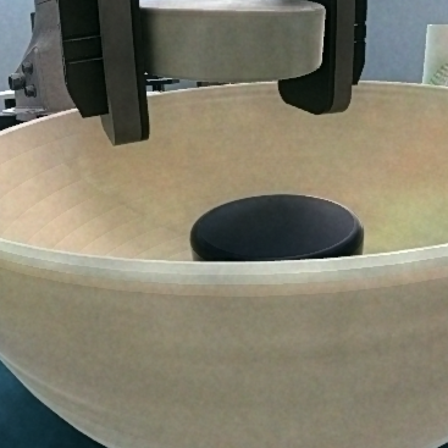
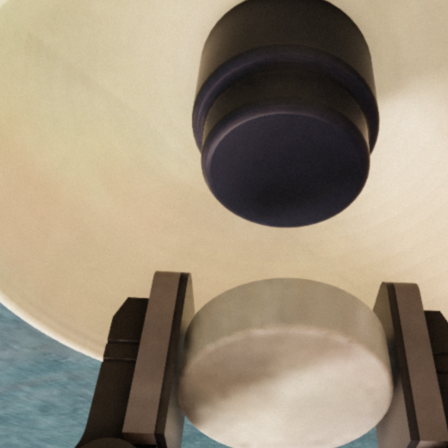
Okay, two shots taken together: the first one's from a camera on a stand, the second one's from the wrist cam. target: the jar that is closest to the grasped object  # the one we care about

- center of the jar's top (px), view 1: [276, 220]
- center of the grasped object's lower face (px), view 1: [225, 58]
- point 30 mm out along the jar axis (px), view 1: [268, 64]
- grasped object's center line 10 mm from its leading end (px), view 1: [226, 11]
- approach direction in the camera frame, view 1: [0.08, 0.94, 0.33]
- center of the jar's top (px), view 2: [285, 176]
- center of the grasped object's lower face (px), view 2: [285, 350]
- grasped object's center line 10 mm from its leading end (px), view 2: [285, 390]
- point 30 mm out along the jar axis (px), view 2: [285, 298]
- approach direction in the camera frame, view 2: [-0.01, -0.86, 0.51]
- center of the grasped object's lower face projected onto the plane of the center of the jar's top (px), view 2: [285, 229]
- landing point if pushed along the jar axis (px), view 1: [236, 197]

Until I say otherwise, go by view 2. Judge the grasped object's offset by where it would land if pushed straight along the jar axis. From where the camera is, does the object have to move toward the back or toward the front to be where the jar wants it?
front

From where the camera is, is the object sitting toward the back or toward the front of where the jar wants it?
back

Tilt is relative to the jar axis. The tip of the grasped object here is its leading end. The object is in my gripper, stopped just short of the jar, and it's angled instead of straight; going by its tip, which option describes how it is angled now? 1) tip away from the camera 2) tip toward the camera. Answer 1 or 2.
1
